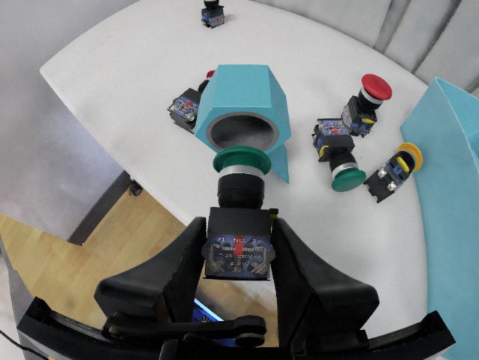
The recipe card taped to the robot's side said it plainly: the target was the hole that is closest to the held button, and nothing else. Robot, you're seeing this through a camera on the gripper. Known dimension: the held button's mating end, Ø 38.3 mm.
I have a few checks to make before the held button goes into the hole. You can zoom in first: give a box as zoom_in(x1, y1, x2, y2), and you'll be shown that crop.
zoom_in(100, 40, 370, 310)
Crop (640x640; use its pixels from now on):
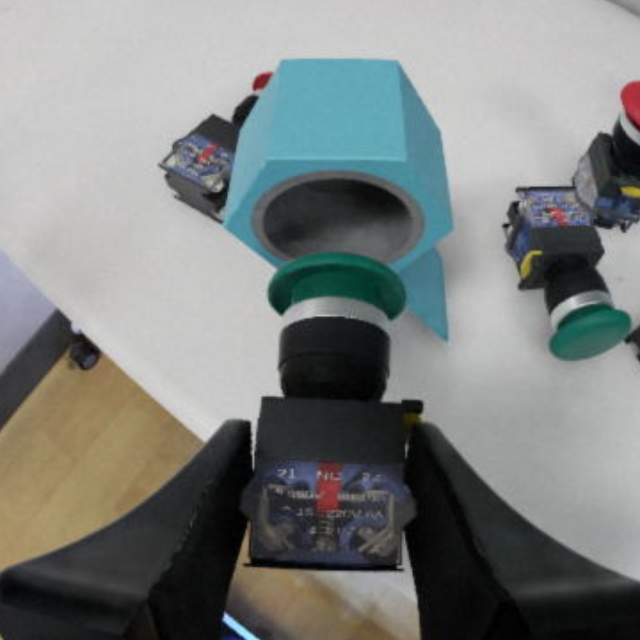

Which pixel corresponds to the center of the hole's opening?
(337, 228)

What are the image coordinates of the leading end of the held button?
(337, 282)

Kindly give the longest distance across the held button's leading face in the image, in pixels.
125 px

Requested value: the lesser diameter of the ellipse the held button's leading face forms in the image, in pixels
65 px

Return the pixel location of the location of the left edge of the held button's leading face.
(275, 280)

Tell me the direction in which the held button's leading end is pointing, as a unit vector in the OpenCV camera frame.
[0.05, -0.90, 0.43]

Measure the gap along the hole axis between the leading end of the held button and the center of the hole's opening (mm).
16 mm

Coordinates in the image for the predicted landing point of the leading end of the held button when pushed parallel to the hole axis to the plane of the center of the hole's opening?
(338, 235)

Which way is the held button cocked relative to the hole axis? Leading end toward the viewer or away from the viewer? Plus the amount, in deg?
away, 1 degree

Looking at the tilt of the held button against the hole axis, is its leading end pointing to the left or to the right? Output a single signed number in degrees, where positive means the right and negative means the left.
+1

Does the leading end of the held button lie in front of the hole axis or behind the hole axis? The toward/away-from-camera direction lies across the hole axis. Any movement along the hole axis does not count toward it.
behind
